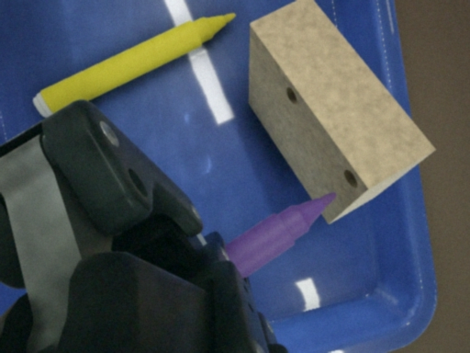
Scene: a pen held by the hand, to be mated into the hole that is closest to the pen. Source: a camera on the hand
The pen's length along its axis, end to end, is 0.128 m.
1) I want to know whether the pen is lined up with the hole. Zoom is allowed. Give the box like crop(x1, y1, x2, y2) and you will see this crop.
crop(250, 150, 360, 260)
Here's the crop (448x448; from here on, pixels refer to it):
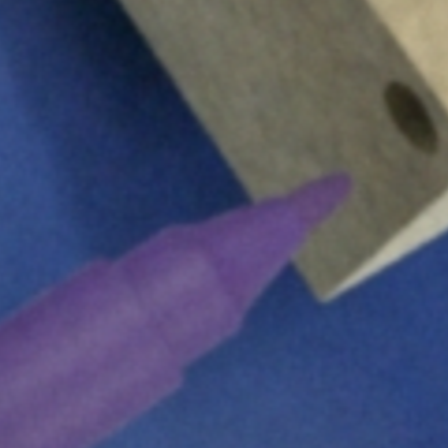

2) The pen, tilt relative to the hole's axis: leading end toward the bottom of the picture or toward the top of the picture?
Up

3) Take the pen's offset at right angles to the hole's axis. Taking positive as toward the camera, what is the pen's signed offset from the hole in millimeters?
-9 mm

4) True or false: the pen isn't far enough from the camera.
False

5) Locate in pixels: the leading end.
(351, 176)

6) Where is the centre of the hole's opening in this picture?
(411, 117)

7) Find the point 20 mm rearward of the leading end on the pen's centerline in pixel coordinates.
(198, 278)

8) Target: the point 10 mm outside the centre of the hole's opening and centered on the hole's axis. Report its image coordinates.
(328, 165)

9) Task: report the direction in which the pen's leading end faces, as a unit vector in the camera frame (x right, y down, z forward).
[0.84, -0.53, 0.14]

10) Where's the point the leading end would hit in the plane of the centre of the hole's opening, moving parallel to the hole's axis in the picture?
(393, 151)
